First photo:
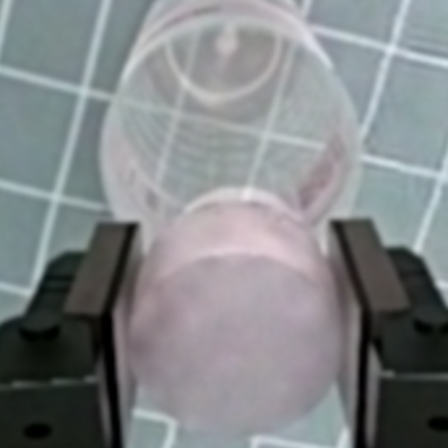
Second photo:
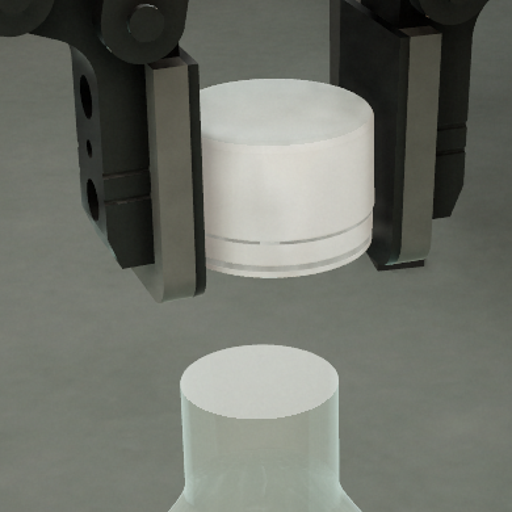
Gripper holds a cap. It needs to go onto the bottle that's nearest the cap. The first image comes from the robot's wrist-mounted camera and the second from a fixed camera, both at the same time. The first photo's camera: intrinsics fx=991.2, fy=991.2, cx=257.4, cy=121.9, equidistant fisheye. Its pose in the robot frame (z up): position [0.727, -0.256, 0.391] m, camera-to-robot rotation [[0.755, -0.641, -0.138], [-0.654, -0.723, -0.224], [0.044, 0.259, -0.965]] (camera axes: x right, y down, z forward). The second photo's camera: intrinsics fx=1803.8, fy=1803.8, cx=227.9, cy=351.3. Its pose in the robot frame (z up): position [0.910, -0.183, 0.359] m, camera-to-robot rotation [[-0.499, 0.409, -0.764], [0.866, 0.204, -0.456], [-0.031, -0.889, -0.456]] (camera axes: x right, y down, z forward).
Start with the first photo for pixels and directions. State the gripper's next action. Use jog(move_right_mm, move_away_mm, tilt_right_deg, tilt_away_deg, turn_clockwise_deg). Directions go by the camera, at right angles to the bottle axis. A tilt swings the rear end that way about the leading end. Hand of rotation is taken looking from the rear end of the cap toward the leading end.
jog(0.8, 5.0, 1, 0, 0)
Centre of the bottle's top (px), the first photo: (237, 252)
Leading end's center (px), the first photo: (235, 289)
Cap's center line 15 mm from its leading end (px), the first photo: (236, 332)
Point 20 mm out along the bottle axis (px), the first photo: (240, 297)
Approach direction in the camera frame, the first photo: [-0.04, -0.26, 0.96]
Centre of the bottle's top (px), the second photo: (259, 380)
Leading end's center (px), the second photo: (272, 237)
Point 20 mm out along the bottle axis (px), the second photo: (256, 269)
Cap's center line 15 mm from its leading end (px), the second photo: (271, 146)
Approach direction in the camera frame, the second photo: [0.03, 0.89, 0.46]
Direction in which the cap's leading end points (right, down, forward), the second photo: [0.02, 0.89, 0.45]
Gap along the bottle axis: 27.4 mm
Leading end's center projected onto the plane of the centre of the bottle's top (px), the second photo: (276, 392)
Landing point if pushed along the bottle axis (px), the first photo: (231, 227)
